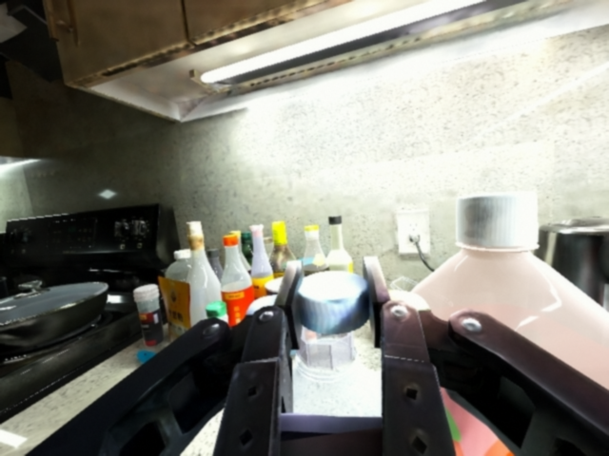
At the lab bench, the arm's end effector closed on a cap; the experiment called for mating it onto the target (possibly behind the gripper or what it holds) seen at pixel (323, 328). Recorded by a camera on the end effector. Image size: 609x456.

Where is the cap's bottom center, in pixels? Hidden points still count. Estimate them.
[333, 312]

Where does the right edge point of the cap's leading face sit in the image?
[369, 310]

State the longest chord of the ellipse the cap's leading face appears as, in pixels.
72 px

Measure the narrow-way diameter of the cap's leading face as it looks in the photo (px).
39 px

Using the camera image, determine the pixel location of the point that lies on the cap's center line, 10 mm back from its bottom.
[331, 292]

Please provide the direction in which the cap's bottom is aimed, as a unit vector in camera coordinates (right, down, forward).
[0.09, 0.98, 0.19]

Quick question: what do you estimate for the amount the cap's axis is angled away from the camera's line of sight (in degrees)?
59°

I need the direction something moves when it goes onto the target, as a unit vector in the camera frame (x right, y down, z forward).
[0.09, 0.99, 0.11]

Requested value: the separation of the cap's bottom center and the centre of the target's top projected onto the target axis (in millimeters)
7 mm

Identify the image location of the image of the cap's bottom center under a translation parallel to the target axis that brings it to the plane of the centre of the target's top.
[334, 327]

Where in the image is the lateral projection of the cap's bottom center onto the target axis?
[322, 313]

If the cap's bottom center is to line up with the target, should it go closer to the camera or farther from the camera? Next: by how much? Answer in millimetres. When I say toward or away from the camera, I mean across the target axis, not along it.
0 mm

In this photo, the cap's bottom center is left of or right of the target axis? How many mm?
right, 5 mm

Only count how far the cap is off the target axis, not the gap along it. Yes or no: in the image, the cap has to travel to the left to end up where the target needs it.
Yes

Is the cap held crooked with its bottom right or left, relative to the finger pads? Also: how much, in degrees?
0°

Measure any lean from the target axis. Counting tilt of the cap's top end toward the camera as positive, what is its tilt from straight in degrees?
5°

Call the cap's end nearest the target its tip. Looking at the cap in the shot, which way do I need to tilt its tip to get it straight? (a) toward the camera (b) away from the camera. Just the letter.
a
